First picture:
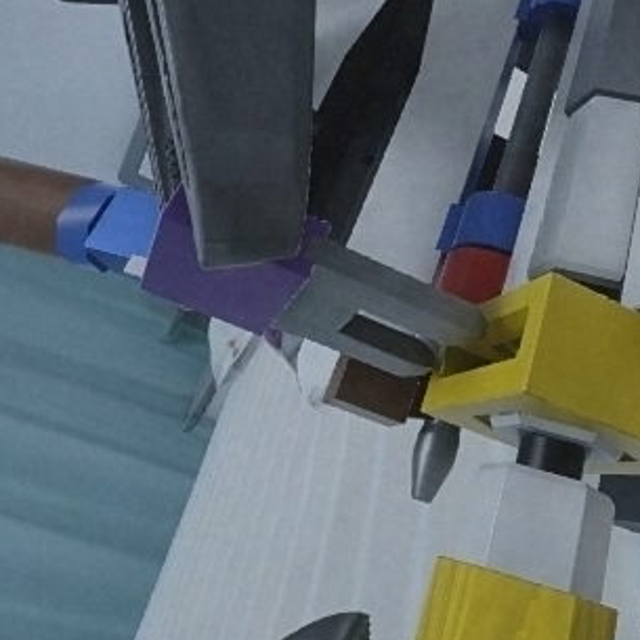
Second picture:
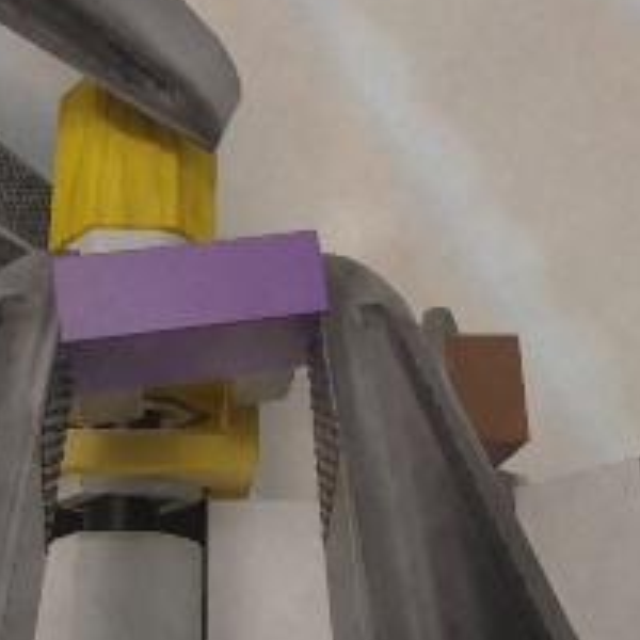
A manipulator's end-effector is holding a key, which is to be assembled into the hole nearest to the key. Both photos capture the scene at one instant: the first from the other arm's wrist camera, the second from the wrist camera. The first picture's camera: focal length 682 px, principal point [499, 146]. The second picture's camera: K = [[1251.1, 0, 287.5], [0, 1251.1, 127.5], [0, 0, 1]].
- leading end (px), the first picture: [454, 351]
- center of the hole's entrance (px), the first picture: [479, 345]
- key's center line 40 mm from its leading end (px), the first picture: [183, 237]
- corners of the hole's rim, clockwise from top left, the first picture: [450, 337], [529, 306], [517, 356], [438, 378]
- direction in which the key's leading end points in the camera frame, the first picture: [0.85, 0.45, 0.27]
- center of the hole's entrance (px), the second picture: [123, 405]
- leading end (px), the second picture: [182, 403]
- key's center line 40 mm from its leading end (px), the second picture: [190, 293]
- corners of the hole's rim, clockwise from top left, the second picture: [20, 378], [228, 380], [228, 433], [15, 432]
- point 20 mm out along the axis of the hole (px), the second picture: [119, 357]
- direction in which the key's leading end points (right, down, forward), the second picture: [-0.09, 0.44, 0.89]
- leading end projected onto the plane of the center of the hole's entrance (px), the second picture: [182, 405]
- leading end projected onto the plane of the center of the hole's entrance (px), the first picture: [458, 353]

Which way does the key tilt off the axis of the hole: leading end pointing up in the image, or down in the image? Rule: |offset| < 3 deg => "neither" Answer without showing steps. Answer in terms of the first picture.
neither

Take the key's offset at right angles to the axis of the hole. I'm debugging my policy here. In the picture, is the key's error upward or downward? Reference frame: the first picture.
Downward

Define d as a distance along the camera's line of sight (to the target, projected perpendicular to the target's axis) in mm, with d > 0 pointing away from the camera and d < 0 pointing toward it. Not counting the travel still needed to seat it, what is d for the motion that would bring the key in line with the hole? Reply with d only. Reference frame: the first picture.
-7

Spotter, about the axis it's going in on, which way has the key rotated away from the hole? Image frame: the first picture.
Counterclockwise

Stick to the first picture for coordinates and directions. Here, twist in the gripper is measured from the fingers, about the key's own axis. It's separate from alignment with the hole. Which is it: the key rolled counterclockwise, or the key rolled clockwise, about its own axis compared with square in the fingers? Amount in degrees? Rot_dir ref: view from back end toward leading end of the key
counterclockwise, 9 deg
